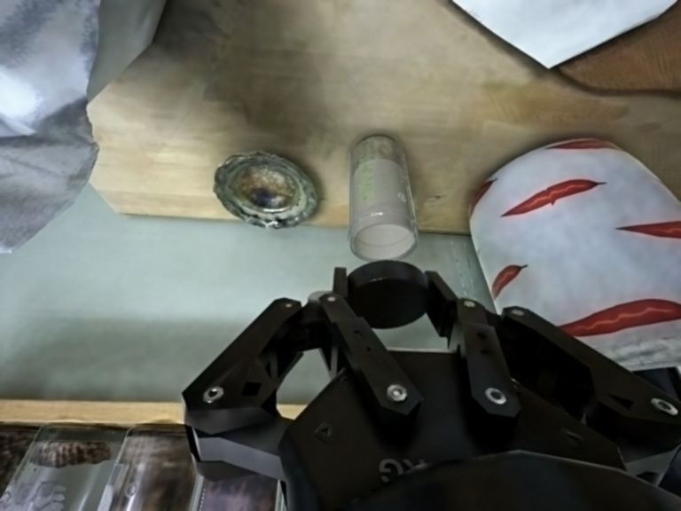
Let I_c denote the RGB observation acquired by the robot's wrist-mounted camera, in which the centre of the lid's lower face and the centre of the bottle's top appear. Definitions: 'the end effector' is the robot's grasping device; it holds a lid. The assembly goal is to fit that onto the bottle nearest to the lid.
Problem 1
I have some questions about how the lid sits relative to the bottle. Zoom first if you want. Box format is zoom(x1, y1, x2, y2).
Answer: zoom(300, 150, 460, 310)
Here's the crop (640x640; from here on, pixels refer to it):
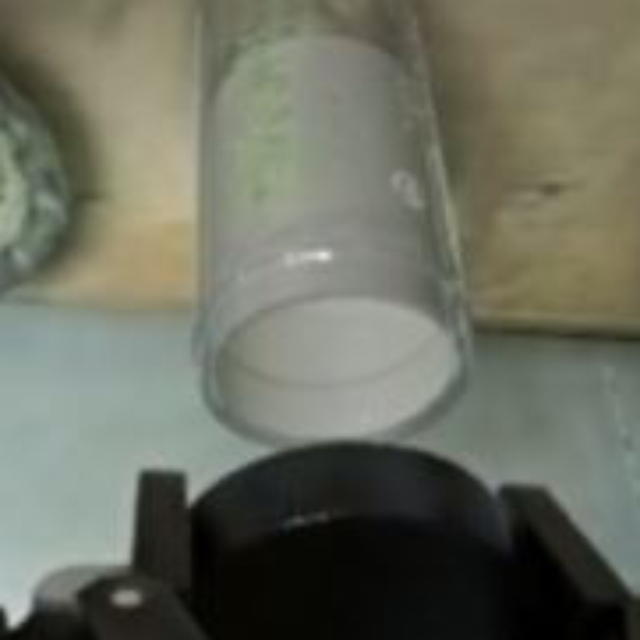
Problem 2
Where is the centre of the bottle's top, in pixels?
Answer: [333, 380]
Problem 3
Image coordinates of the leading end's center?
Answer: [335, 557]
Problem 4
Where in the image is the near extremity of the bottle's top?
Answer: [327, 289]
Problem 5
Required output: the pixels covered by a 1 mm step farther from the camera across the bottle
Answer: 3.6
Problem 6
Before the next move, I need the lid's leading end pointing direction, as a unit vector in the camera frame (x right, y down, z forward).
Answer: [0.01, -0.71, 0.71]
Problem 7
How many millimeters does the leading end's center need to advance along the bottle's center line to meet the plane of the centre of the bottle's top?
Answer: 34.0 mm
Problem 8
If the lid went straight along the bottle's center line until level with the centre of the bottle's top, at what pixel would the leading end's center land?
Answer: [321, 377]
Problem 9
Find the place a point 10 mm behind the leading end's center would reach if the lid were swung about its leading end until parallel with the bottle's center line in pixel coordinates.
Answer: [340, 619]
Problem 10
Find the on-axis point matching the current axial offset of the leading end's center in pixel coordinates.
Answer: [349, 560]
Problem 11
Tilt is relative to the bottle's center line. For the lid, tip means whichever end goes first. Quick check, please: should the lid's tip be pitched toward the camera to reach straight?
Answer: Yes
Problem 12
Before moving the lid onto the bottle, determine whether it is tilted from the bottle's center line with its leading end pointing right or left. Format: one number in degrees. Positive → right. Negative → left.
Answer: -3
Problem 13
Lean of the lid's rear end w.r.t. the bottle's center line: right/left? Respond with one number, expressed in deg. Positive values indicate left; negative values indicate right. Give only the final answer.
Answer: -3
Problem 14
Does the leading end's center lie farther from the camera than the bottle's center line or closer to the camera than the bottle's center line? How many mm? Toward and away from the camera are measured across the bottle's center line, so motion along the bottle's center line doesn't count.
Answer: 1.1 mm closer
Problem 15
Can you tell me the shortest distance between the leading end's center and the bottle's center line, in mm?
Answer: 2.2
